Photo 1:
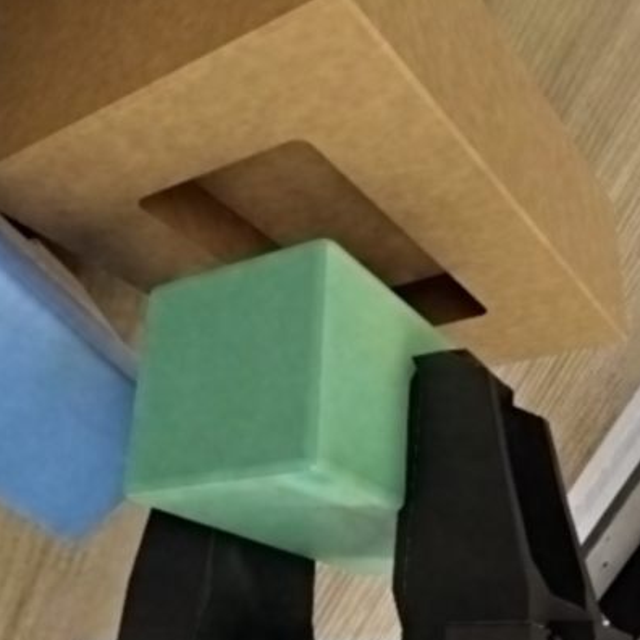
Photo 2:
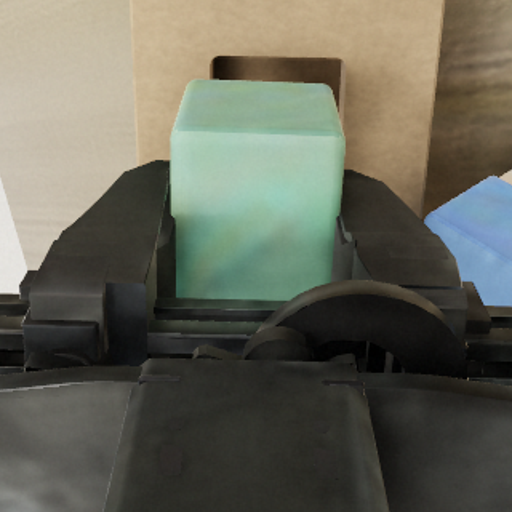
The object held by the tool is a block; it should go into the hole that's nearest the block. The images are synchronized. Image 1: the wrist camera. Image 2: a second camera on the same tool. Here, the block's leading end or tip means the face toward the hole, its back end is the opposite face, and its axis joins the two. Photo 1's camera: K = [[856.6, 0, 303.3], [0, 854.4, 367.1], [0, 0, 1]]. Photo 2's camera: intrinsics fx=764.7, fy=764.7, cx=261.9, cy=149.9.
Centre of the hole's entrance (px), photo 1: [329, 263]
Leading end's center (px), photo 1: [349, 342]
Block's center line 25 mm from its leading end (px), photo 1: [343, 502]
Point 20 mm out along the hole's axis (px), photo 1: [324, 376]
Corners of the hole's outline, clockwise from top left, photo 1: [132, 202], [299, 133], [492, 313], [349, 347]
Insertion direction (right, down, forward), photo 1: [0.05, -0.92, 0.39]
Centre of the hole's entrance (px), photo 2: [275, 181]
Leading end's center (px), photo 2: [255, 210]
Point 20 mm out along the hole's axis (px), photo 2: [276, 220]
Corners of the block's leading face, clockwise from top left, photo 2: [186, 76], [333, 82], [315, 327], [186, 323]
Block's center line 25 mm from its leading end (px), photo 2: [253, 271]
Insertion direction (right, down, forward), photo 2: [0.01, -0.37, 0.93]
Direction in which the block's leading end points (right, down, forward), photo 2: [0.01, -0.37, 0.93]
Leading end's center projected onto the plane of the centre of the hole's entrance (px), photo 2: [256, 181]
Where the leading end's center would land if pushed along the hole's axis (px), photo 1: [351, 255]
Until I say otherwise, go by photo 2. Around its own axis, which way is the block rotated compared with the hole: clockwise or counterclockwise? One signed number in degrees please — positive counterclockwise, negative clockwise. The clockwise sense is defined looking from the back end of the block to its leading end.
-1
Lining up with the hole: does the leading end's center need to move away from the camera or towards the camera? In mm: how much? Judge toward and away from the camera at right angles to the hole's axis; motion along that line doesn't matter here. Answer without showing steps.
Towards, 0.1 mm
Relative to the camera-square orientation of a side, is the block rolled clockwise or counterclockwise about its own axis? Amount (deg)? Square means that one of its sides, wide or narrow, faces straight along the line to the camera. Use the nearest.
0 degrees
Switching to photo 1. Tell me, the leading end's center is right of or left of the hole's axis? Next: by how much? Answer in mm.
Right, 3.5 mm
